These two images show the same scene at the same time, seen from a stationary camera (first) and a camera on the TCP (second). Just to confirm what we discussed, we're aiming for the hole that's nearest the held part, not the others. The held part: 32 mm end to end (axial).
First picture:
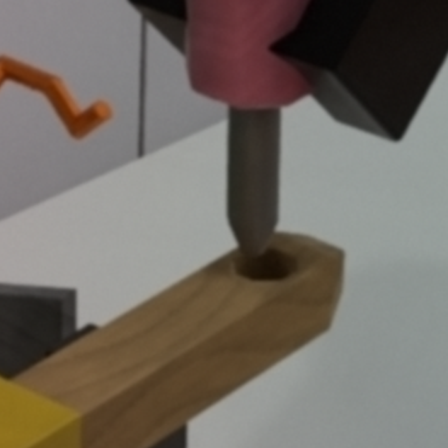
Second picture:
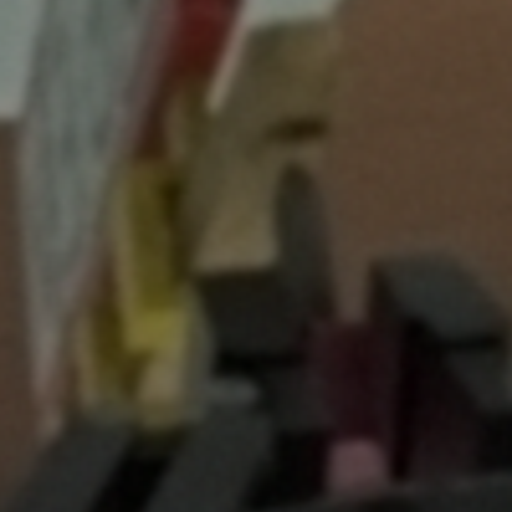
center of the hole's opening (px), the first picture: (263, 265)
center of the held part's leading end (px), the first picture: (251, 253)
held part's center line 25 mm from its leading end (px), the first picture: (256, 26)
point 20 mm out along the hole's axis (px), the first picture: (271, 90)
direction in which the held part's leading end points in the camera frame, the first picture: [-0.08, 0.87, 0.48]
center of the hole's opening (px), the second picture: (292, 131)
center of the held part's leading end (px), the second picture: (292, 163)
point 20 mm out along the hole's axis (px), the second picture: (321, 320)
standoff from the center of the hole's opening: 2.5 mm
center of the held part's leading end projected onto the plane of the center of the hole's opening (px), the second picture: (289, 140)
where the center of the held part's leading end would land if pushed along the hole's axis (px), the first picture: (250, 274)
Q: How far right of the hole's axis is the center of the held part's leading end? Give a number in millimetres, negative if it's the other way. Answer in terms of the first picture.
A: -1.3
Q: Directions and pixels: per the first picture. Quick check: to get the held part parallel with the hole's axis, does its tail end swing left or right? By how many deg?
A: right, 1°
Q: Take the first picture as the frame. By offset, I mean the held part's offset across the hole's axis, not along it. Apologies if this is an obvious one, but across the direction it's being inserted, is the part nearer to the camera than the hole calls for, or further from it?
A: nearer
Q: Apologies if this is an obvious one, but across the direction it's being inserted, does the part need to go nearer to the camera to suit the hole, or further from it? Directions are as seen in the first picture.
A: further
